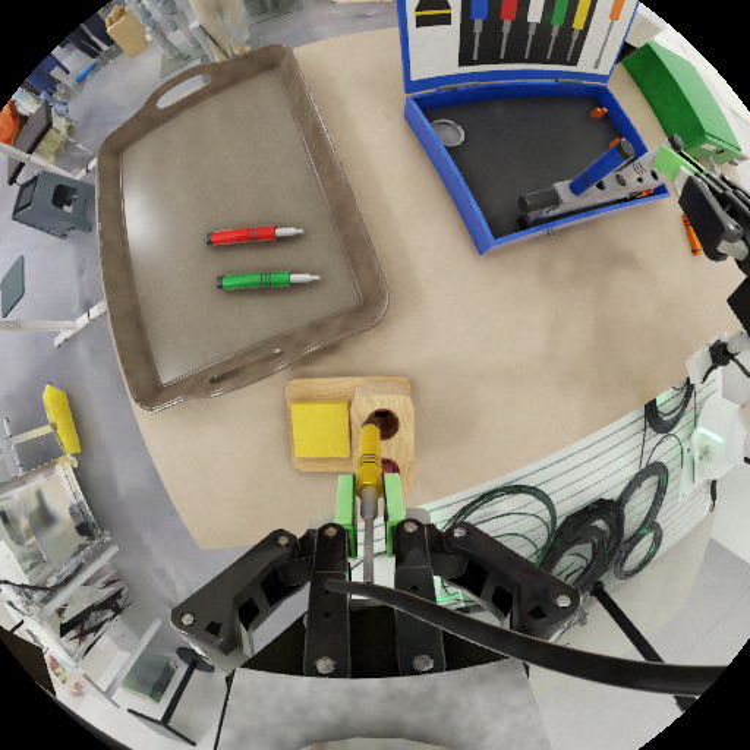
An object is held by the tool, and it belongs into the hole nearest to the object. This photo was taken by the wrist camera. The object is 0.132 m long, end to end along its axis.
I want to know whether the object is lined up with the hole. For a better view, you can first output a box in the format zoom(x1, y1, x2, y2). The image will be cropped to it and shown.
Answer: zoom(270, 360, 420, 510)
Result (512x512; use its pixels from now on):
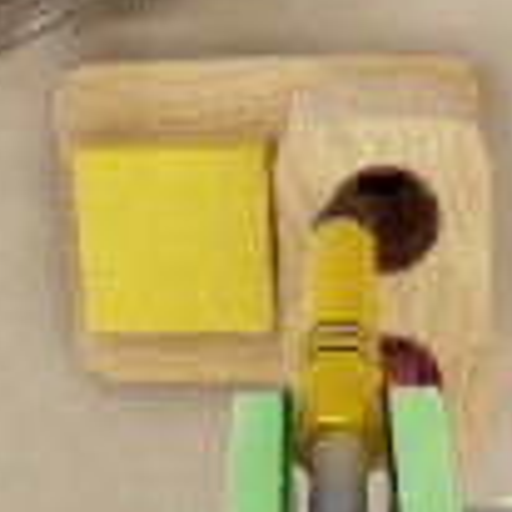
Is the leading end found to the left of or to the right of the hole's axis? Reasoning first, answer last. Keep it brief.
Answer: Leading end at (341, 231), hole at (384, 220)
Gap along the axis ≈ 8.5 mm
Pushed straight in, it lands at (341, 220)
Its miss has a component of 42.7 px to the left
Scale that way ≈ 4.69 px/mm
Offset = 42.7 / 4.69 = 9.1 mm
=> left
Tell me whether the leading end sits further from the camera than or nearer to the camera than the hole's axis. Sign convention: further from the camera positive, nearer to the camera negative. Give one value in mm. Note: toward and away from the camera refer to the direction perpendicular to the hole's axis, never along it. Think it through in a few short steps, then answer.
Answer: Leading end at (341, 231), hole at (384, 220)
Gap along the axis ≈ 8.5 mm
Pushed straight in, it lands at (341, 220)
Its miss has a component of 2.0 px nearer to the camera
Scale that way ≈ 4.54 px/mm
Offset = 2.0 / 4.54 = 0.4 mm
=> -0.4
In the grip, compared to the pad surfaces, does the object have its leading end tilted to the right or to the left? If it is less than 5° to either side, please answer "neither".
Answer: neither
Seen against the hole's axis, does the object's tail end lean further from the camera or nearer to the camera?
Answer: further
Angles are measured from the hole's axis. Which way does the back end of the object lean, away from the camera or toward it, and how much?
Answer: Away from the camera, 9 degrees.
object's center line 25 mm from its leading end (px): (340, 289)
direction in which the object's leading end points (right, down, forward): [-0.01, -0.27, 0.96]
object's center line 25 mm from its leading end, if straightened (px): (340, 270)
